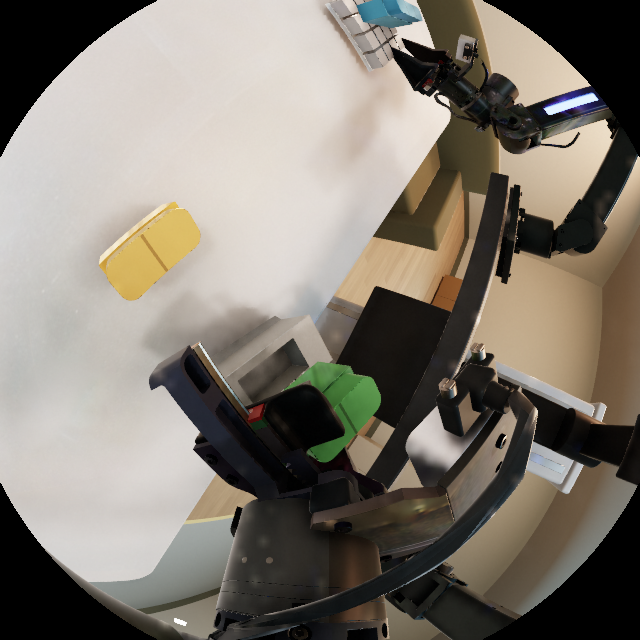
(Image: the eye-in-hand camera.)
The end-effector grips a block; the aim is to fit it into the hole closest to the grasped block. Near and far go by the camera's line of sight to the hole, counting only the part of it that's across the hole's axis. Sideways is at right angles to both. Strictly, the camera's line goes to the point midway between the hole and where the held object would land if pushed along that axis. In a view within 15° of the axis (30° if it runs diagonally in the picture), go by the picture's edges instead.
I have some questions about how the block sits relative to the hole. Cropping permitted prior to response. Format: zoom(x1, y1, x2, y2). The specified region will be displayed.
zoom(160, 270, 370, 480)
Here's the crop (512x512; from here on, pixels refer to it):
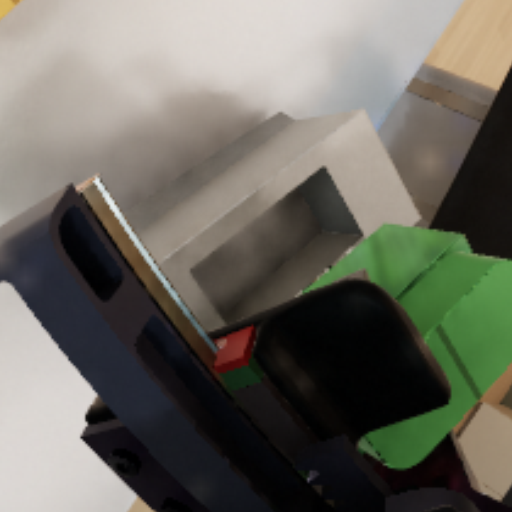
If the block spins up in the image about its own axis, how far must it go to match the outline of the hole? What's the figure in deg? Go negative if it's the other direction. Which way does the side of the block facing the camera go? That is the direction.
0.3
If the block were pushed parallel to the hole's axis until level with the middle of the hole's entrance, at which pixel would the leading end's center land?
[298, 303]
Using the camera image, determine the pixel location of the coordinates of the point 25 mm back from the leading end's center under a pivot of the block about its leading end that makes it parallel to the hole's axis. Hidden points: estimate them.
[389, 331]
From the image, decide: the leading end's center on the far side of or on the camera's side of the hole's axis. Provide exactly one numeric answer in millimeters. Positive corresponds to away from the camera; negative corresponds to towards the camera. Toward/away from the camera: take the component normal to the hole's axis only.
11.3
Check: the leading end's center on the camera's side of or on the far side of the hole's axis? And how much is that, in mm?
11.3 mm to the far side
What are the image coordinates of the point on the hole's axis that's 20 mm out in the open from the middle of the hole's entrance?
[313, 258]
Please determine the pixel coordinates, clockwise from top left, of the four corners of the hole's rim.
[188, 270], [324, 164], [364, 235], [240, 344]
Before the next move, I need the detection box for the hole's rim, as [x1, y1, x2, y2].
[188, 164, 364, 344]
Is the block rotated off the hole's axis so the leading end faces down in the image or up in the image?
up
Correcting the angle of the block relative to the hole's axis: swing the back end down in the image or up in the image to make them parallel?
up
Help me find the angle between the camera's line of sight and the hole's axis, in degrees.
29.6
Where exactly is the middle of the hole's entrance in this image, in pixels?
[283, 252]
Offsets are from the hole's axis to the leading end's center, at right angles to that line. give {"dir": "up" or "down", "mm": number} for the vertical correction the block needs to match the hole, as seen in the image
{"dir": "up", "mm": 16.1}
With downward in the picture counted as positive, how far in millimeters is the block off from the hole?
+16.1 mm
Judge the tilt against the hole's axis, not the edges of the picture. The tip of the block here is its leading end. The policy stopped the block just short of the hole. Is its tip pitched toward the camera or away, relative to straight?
Its tip is pitched away from the camera.
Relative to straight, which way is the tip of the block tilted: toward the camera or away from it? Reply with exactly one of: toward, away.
away
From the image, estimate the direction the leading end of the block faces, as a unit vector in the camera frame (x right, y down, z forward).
[-0.58, 0.05, 0.81]
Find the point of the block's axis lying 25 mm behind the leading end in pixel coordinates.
[384, 335]
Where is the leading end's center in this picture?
[340, 316]
